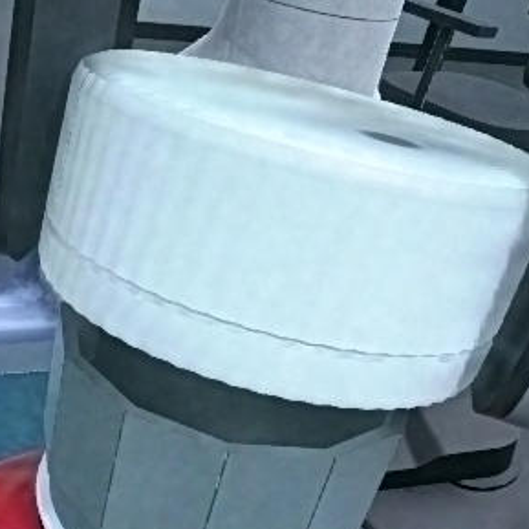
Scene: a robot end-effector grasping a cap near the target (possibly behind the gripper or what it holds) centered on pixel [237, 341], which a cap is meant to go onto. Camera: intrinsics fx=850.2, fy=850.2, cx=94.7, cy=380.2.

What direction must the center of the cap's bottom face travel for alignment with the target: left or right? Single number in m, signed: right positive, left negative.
-0.0002
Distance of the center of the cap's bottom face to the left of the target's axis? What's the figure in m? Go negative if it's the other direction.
-0.0002
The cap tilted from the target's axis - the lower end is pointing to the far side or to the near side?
Near side
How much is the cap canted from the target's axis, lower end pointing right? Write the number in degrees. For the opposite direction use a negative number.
-1
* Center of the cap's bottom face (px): [252, 297]
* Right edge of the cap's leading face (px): [474, 361]
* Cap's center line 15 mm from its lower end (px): [303, 137]
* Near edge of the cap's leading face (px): [226, 386]
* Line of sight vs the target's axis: 60°
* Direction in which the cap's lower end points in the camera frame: [-0.20, 0.87, 0.45]
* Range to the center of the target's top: 8.4 cm
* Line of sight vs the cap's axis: 71°
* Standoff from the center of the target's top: 0.0052 m
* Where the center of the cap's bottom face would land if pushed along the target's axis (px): [239, 343]
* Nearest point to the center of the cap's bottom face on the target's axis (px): [251, 295]
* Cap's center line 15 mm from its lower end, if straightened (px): [299, 141]
